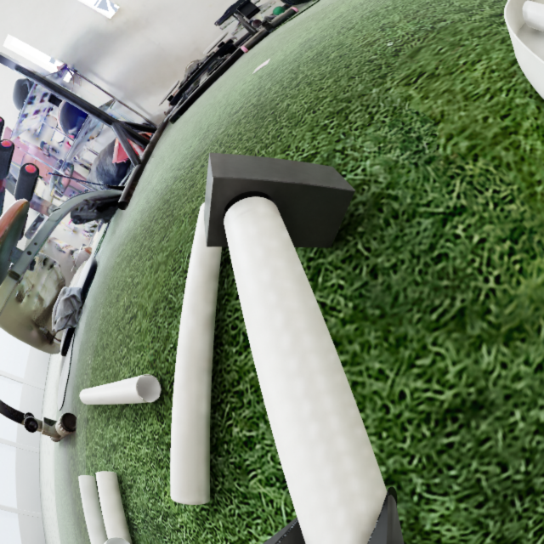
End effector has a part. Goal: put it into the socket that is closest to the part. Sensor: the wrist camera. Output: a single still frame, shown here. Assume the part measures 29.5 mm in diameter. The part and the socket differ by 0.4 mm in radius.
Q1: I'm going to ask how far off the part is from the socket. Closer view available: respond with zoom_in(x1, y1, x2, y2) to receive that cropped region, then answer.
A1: zoom_in(100, 130, 390, 420)
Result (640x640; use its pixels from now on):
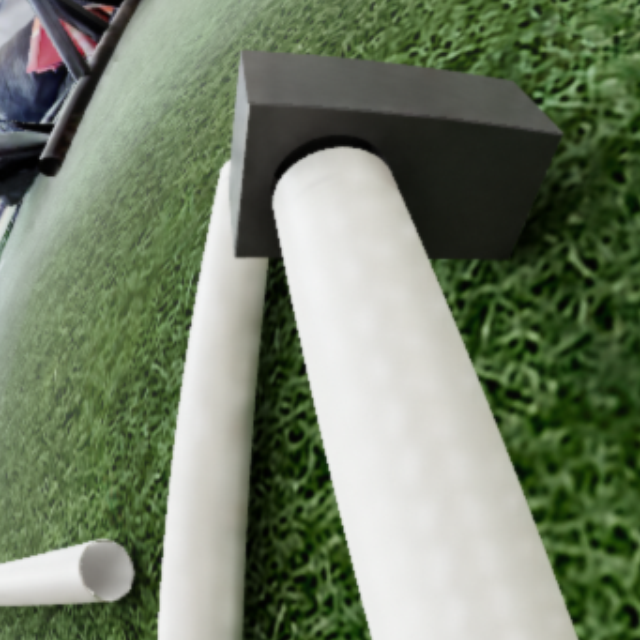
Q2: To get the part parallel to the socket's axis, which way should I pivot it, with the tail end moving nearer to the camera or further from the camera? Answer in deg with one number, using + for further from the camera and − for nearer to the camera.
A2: -5
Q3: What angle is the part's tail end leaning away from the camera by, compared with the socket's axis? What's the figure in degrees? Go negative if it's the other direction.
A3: 5
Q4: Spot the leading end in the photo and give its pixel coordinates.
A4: (334, 196)
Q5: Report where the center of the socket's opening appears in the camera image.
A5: (332, 188)
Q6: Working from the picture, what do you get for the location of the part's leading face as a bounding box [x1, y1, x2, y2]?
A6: [273, 146, 393, 241]
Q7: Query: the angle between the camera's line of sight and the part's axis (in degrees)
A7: 42°
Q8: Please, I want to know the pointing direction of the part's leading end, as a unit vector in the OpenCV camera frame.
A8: [-0.25, -0.77, 0.59]
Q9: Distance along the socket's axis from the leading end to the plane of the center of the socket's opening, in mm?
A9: 4.1 mm
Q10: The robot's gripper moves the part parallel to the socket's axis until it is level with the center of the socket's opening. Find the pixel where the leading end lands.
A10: (331, 187)
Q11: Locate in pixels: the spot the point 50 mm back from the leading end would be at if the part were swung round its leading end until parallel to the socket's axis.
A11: (385, 356)
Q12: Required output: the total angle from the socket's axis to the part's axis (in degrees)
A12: 5°
